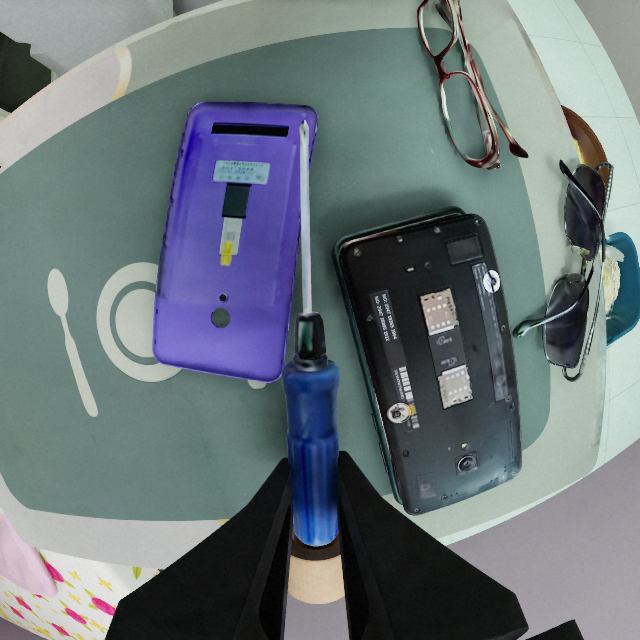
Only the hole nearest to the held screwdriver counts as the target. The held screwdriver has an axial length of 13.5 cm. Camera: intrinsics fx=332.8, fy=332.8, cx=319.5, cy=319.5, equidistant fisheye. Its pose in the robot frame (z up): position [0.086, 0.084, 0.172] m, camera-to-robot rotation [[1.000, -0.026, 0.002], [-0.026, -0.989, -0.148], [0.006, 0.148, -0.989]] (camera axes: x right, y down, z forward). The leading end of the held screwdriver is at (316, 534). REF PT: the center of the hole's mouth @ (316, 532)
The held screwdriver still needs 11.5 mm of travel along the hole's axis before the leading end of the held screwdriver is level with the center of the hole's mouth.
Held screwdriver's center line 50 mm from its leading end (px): (311, 424)
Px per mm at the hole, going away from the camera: 1.6
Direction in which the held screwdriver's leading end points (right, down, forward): [0.02, 0.97, 0.23]
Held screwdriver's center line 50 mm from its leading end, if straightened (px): (311, 418)
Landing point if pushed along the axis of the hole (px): (317, 553)
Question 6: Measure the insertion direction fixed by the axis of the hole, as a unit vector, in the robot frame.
[0.00, -1.00, 0.00]
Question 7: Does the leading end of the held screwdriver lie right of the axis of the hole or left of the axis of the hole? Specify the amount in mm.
Right, 0.2 mm
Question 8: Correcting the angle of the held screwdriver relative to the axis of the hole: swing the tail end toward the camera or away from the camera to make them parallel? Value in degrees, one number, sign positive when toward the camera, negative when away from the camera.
-5
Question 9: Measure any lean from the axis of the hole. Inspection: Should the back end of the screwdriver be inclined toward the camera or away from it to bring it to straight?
The back end should be inclined 5° away from the camera.
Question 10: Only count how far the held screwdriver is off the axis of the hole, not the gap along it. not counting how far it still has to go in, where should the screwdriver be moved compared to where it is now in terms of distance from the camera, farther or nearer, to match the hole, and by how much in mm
farther, 12.4 mm
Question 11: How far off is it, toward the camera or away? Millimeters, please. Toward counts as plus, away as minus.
+12.4 mm
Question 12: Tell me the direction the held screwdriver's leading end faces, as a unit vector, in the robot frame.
[0.00, -1.00, -0.08]
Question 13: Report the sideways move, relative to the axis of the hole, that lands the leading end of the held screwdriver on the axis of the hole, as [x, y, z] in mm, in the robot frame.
[-0.6, 0.0, -12.4]
